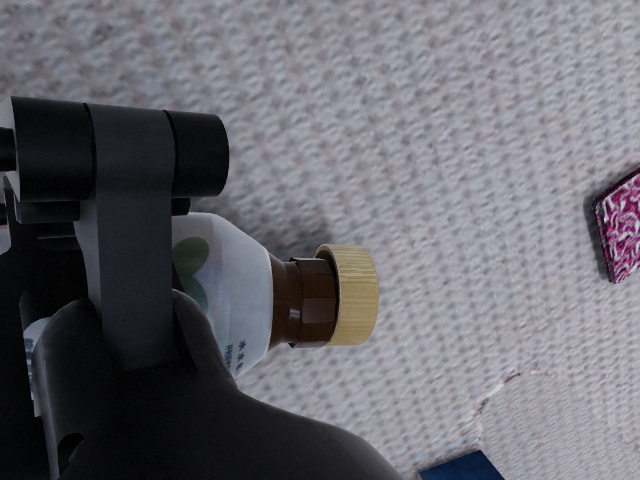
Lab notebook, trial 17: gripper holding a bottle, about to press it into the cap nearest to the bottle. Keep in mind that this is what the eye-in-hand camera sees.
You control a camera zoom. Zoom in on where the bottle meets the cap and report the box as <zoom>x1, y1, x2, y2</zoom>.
<zoom>160, 180, 370, 390</zoom>
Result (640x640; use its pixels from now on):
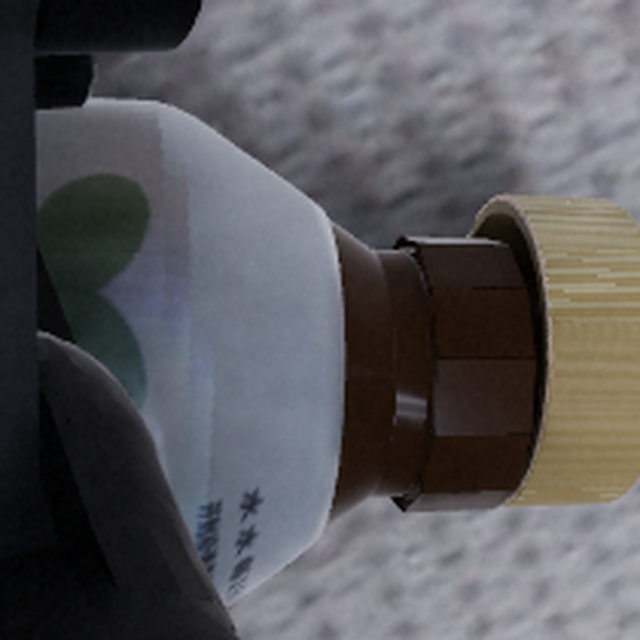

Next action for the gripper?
Shift the bottle 2.9 mm up in the image and 2.0 mm away from the camera. Then push it straight in.

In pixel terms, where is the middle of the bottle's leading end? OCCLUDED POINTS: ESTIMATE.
(490, 371)

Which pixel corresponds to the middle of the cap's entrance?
(494, 348)

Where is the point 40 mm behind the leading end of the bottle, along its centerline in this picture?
(153, 372)

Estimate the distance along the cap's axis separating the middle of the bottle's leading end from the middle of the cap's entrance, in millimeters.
1.1 mm

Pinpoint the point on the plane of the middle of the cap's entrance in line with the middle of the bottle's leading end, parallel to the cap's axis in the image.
(499, 371)

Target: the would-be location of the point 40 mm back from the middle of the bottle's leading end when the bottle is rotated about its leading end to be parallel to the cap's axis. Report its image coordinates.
(153, 371)

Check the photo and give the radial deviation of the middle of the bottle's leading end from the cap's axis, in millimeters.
3.5 mm
